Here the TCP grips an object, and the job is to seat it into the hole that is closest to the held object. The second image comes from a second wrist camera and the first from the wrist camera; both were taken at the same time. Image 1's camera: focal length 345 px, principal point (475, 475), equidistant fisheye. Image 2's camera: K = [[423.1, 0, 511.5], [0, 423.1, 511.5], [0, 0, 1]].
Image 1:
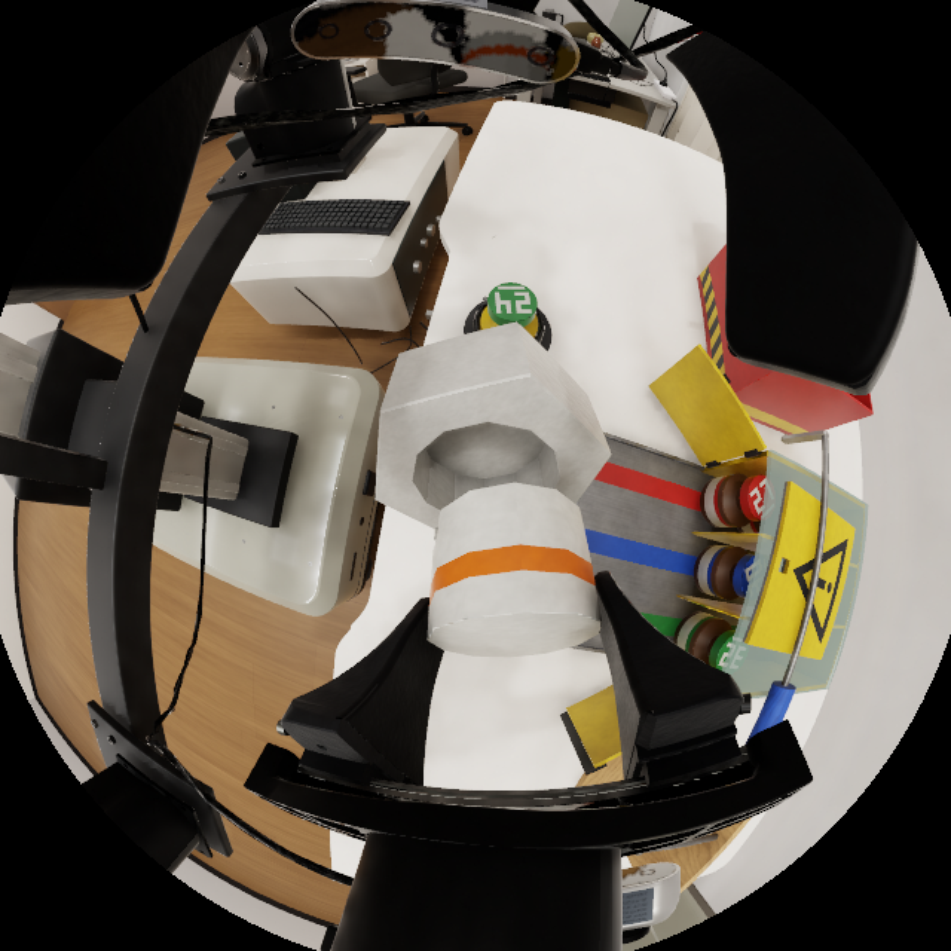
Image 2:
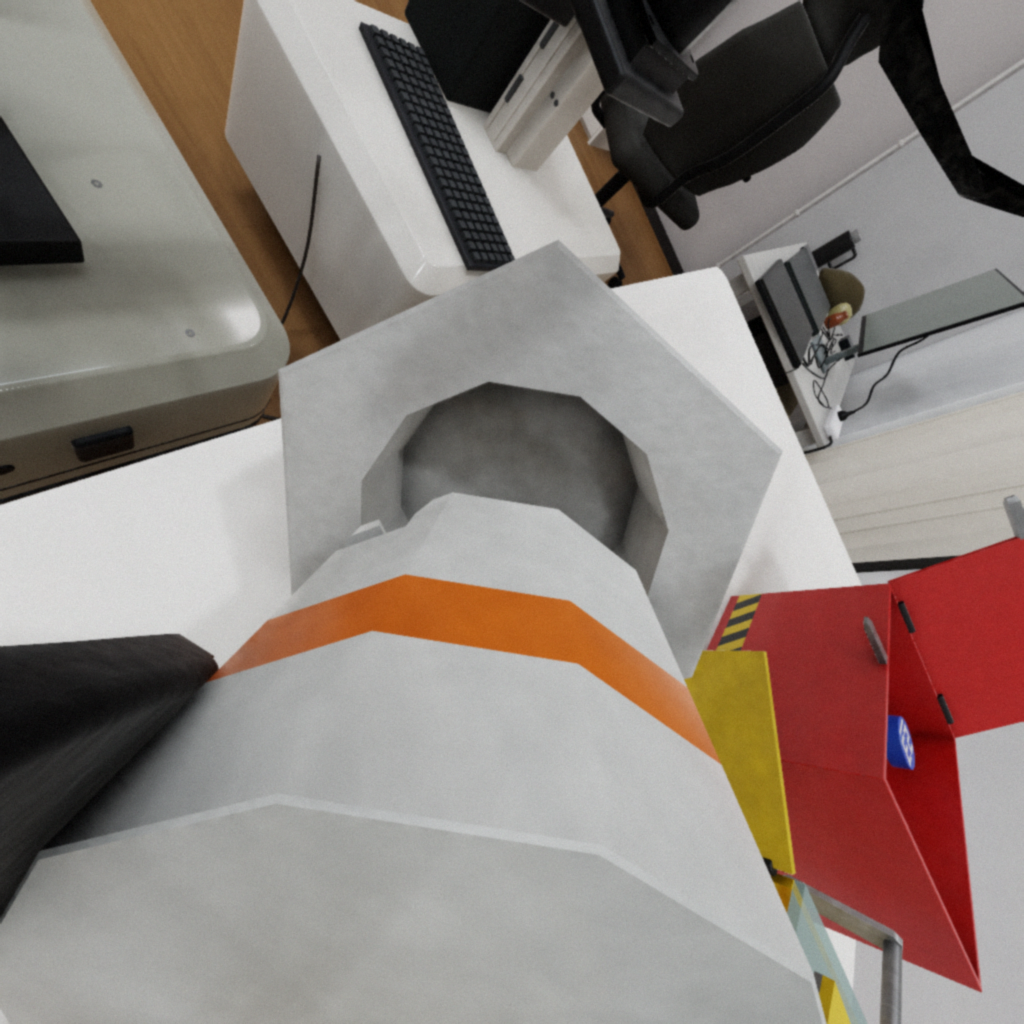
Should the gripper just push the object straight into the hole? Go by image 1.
Not yet. Move the object 8.2 mm left and 12.1 mm towards the camera. Then slide it straight in.

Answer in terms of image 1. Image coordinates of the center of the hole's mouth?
(486, 479)

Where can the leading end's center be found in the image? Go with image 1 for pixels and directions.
(508, 530)

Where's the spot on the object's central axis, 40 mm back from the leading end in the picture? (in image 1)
(514, 619)

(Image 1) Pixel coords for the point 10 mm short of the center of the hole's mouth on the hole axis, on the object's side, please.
(487, 497)

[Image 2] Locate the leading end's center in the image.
(481, 657)

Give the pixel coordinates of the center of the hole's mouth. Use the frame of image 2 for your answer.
(508, 542)

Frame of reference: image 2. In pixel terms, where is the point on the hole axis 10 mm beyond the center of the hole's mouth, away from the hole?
(505, 565)

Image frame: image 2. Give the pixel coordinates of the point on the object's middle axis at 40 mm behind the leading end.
(429, 944)

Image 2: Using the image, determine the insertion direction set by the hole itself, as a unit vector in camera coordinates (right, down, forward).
[0.06, -0.37, 0.93]

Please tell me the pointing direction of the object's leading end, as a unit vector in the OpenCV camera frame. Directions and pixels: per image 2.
[0.06, -0.36, 0.93]

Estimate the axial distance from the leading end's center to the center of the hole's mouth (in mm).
19.1 mm

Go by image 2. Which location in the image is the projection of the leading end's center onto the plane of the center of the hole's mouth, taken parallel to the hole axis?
(492, 598)

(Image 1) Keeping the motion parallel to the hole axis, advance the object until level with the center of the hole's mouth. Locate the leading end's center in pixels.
(506, 495)
